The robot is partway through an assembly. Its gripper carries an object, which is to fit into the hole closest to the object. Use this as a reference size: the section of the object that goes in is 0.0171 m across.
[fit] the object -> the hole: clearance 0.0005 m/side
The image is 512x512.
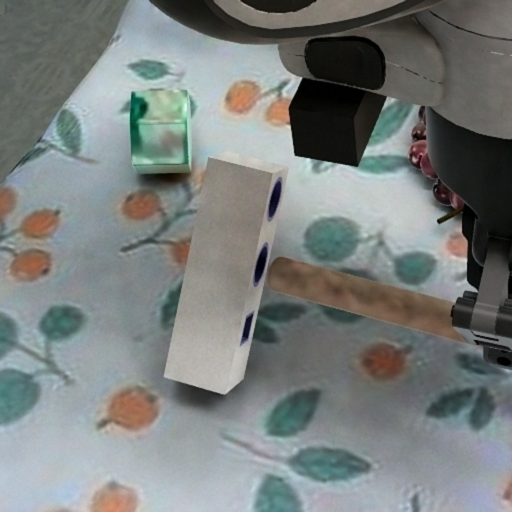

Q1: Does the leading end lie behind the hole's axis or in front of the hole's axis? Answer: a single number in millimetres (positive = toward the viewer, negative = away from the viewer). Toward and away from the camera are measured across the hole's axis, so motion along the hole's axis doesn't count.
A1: +0.4
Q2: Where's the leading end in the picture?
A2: (269, 271)
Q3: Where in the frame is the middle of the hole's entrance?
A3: (260, 264)
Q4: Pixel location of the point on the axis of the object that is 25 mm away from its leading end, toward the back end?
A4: (318, 285)
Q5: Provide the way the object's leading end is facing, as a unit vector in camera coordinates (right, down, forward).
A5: [-0.94, -0.25, 0.22]
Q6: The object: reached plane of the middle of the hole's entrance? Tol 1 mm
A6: No
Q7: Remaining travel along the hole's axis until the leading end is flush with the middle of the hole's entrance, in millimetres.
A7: 4.9 mm
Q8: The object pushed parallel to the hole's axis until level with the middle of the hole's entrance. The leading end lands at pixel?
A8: (259, 269)
